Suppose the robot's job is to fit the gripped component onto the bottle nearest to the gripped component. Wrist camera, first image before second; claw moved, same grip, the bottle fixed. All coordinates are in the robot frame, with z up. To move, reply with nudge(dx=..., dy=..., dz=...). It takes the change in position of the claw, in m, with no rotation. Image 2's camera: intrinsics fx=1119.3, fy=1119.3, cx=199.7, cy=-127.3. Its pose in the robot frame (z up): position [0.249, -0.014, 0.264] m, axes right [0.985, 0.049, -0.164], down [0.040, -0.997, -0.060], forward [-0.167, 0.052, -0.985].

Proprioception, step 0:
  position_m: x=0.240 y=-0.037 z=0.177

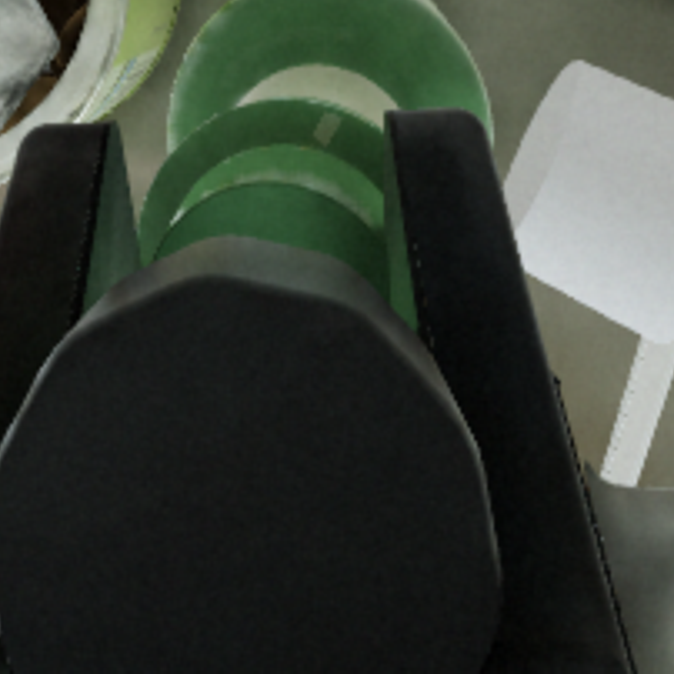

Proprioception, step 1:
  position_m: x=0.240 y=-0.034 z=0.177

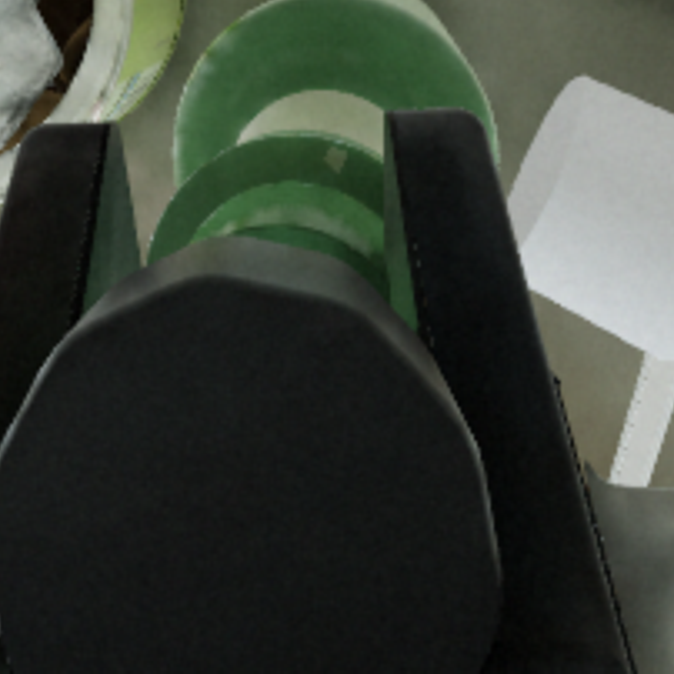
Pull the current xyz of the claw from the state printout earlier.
x=0.240 y=-0.034 z=0.177
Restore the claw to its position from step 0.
nudge(dx=0.000, dy=-0.003, dz=0.000)
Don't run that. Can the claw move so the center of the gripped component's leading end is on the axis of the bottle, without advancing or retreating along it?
nudge(dx=0.000, dy=-0.003, dz=0.000)
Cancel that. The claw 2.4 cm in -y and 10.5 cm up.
nudge(dx=0.000, dy=-0.024, dz=0.105)
